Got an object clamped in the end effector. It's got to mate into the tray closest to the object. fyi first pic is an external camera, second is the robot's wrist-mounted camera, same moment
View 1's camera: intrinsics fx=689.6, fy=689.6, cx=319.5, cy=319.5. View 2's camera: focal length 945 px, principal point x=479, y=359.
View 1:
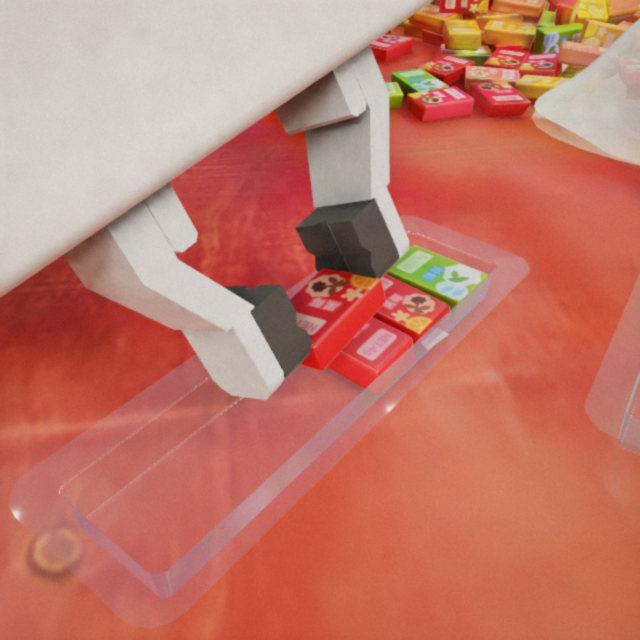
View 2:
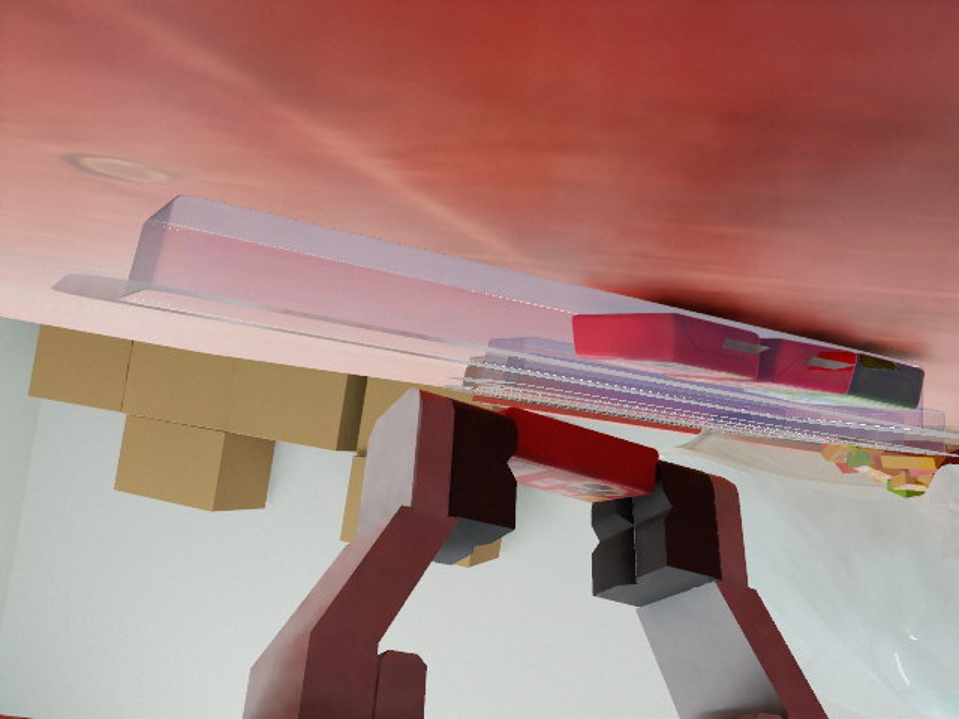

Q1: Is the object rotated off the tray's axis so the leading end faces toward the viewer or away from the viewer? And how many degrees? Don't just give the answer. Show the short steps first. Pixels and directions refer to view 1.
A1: Leading end at x=327, y=328
10 mm back along its center line: x=316, y=292
If it were straight, that would be at x=328, y=292
The difference has a component of 1.0 px away from the viewer
At about 2.78 px/mm, that's 1.0 / 2.78 = 0.4 mm
Its back end leans asin(0.4 / 10) = 2° that way, so its leading end points toward the viewer
Answer: Toward, 2°
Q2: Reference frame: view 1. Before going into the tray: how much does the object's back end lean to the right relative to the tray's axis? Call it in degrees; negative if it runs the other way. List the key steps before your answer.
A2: Leading end at x=327, y=328
10 mm back along its center line: x=316, y=292
If it were straight, that would be at x=328, y=292
The difference has a component of 12.0 px to the left
At about 4.66 px/mm, that's 12.0 / 4.66 = 2.6 mm
Its back end leans asin(2.6 / 10) = 15° that way, so its leading end points to the right
Answer: -15
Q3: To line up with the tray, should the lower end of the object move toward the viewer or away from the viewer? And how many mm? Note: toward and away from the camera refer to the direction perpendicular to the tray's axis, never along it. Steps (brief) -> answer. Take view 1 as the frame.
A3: View 1: leading end at x=327, y=328, tray at x=318, y=356
View 2: leading end at x=558, y=435, tray at x=568, y=373
Let g be the gap along the axis, d the offset away from view 1's camera, and s the offset to the right in view 1
s ≈ 1.8 mm
In view 1 it looks 6.4 mm out along the axis: 0.74 g + 0.67 d - 0.01 s = 6.4
In view 2 it looks -0.2 mm across the axis (right is positive): 1.0 d + 0.1 s = -0.2
Solving: g = 9.0 mm, d = -0.4 mm
Answer: Away, 0.4 mm
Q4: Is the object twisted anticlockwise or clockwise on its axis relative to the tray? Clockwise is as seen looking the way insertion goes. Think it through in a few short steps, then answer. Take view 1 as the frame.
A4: Across its leading end, its midline runs from x=292, y=364 to x=358, y=295
Matched to the tray, that would run from x=291, y=363 to x=360, y=295
So it's rolled about 2° anticlockwise
Answer: Anticlockwise
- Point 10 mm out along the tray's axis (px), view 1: x=319, y=323
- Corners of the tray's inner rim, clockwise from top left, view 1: x=56, y=490, x=410, y=230, x=498, y=265, x=157, y=580
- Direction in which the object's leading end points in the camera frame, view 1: [0.25, 0.78, 0.58]
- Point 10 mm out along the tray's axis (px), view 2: x=558, y=442
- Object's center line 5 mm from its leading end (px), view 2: x=554, y=468
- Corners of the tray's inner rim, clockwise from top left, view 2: x=119, y=300, x=151, y=289, x=931, y=433, x=796, y=419
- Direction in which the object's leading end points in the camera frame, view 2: [0.16, -0.94, 0.31]
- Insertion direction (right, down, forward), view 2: [0.15, -0.99, 0.05]
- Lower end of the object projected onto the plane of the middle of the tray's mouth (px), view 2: x=567, y=374
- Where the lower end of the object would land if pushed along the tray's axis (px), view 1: x=326, y=358
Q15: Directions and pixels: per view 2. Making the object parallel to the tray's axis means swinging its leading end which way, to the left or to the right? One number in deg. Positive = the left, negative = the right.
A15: -1
